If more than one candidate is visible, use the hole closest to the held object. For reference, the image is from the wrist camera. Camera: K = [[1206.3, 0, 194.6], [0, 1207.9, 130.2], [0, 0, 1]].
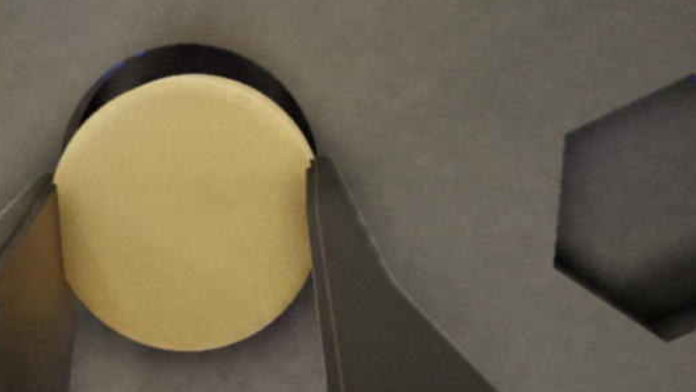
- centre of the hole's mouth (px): (187, 175)
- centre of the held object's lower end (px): (195, 200)
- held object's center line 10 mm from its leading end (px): (186, 212)
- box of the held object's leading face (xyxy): [71, 74, 322, 323]
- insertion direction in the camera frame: [0.11, -0.10, 0.99]
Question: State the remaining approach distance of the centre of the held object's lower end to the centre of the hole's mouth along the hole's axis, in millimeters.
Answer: Unclear from nearly end-on: roughly 0 to 6 mm. A side view would settle it.
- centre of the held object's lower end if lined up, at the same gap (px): (186, 175)
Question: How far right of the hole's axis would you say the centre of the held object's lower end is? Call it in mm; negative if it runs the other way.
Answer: 1.1
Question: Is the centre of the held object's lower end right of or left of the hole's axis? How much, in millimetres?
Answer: right, 1.1 mm
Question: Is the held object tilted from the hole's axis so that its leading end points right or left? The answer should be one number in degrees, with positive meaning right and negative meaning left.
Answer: 0
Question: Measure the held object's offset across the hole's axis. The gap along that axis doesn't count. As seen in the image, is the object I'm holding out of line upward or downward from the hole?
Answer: downward
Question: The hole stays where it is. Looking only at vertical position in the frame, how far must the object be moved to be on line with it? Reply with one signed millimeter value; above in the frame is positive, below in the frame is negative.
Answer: +3.1 mm
